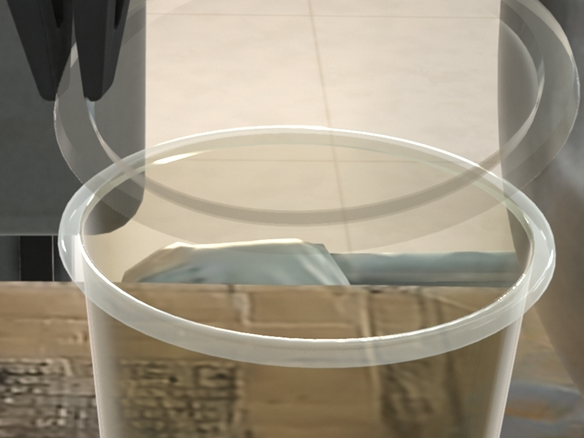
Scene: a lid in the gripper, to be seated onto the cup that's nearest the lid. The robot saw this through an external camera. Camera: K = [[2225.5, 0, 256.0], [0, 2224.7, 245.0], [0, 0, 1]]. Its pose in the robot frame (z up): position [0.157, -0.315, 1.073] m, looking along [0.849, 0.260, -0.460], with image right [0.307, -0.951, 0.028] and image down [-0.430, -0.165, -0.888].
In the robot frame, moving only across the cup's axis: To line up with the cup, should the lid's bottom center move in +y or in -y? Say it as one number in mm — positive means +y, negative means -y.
-0.8
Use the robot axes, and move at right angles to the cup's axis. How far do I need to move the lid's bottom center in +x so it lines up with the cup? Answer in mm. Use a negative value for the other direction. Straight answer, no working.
-4.5
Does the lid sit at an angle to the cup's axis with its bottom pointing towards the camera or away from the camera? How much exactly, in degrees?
Away, 11 degrees
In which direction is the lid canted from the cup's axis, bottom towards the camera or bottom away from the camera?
Away
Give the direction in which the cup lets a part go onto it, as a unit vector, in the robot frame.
[0.00, 0.00, -1.00]
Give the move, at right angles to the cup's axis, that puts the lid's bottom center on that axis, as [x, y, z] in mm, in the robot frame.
[-4.5, -0.8, 0.0]
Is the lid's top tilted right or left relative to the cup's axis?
Left
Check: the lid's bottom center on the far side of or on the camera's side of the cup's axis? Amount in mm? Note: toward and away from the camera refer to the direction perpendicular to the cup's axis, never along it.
Far side, 4.5 mm
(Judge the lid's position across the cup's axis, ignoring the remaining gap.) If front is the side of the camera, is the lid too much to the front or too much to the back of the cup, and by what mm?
Too much to the back, 4.5 mm.
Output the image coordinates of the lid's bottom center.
[315, 92]
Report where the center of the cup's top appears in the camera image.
[307, 225]
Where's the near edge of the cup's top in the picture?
[301, 350]
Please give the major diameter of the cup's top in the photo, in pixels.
497 px
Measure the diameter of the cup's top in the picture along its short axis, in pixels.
222 px
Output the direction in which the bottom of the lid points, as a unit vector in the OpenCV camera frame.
[0.07, 0.78, 0.62]
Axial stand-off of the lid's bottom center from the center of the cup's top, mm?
30.0 mm
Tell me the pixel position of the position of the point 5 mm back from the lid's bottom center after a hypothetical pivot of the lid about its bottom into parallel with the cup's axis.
[316, 70]
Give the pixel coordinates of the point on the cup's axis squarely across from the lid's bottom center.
[312, 100]
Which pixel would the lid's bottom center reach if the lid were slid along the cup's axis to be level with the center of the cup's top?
[309, 216]
